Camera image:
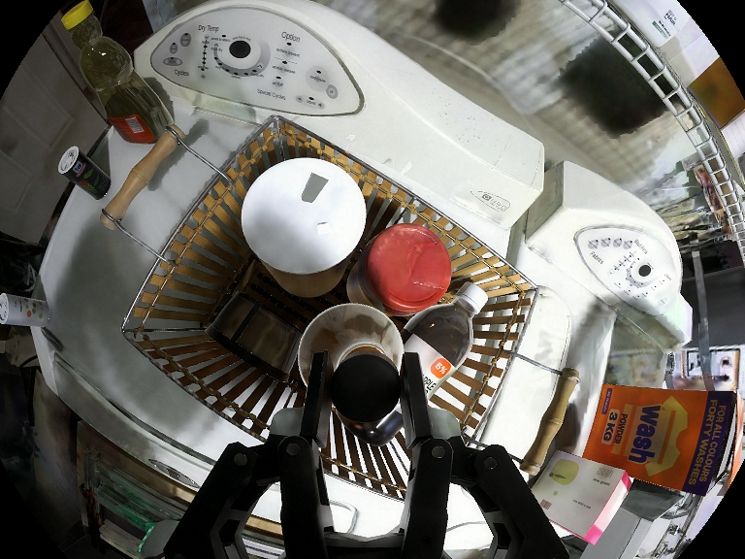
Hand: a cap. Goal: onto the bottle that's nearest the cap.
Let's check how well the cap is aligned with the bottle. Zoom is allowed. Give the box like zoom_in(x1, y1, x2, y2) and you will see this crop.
zoom_in(310, 320, 440, 450)
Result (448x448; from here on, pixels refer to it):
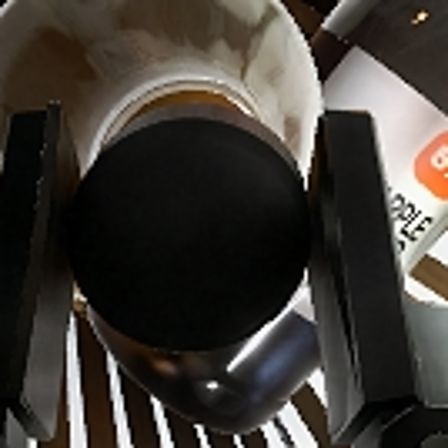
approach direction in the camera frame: [-0.21, 0.17, 0.96]
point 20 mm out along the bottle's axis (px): (222, 198)
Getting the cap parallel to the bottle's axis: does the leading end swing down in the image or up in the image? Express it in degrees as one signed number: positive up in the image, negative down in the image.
-2
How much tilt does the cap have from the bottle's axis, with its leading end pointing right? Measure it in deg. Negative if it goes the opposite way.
13
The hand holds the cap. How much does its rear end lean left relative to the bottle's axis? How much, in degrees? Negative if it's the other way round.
13
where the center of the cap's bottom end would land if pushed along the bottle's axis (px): (186, 207)
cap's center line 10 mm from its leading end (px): (190, 232)
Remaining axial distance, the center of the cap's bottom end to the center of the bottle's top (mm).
Can't tell exactly when looking along the axis: roughly 0 to 10 mm. A side view would help.
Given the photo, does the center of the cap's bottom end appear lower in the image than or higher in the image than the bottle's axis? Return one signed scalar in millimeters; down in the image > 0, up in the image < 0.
4.7
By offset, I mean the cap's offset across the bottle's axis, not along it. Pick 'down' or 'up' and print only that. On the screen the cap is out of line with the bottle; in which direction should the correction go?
up
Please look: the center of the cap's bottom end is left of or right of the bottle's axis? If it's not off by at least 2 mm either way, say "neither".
neither
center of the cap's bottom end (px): (193, 214)
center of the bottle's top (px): (189, 173)
